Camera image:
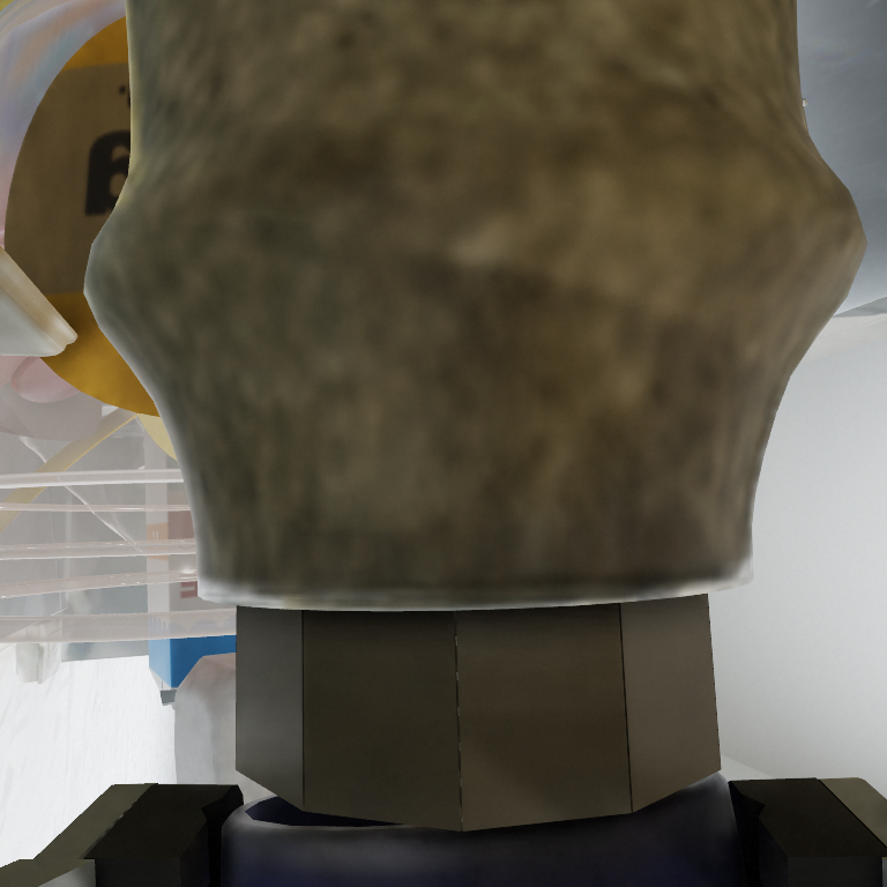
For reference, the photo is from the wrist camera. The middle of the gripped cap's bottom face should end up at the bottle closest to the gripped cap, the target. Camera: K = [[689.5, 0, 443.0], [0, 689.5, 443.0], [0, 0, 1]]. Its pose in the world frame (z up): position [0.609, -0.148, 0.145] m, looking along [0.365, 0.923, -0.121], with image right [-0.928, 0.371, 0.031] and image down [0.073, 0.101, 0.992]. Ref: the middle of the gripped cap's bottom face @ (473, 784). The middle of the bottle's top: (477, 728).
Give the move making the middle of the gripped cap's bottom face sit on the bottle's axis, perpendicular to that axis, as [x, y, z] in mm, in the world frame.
[-3.4, -7.3, 0.0]
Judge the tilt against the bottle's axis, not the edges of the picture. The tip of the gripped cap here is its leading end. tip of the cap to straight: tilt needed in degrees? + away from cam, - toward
-13°
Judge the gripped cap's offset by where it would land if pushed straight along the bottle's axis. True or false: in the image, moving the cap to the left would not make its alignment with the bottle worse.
False
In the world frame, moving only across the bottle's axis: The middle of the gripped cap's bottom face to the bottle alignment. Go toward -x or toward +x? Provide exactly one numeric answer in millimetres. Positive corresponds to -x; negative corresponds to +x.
3.4
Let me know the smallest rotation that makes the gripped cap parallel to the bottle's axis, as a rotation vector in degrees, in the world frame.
[-11, 8, 0]
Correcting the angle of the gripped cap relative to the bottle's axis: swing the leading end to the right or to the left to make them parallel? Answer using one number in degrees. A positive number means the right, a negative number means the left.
4
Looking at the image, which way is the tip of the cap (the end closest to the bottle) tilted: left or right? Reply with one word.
left
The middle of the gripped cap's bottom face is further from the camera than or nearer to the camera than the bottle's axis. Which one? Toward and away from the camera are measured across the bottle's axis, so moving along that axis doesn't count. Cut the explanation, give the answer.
Further
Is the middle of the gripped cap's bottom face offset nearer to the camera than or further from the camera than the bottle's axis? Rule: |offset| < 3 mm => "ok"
Further
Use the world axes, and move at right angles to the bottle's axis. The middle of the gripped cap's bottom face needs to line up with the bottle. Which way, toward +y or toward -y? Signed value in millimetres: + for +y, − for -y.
-7.3
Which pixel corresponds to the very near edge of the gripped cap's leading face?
(467, 825)
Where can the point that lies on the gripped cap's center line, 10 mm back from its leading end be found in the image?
(481, 880)
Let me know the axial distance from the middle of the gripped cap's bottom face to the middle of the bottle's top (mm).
8.6
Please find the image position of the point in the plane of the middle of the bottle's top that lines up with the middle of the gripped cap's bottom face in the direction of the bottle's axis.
(470, 709)
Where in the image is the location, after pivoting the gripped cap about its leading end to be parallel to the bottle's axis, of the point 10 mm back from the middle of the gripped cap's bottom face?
(476, 873)
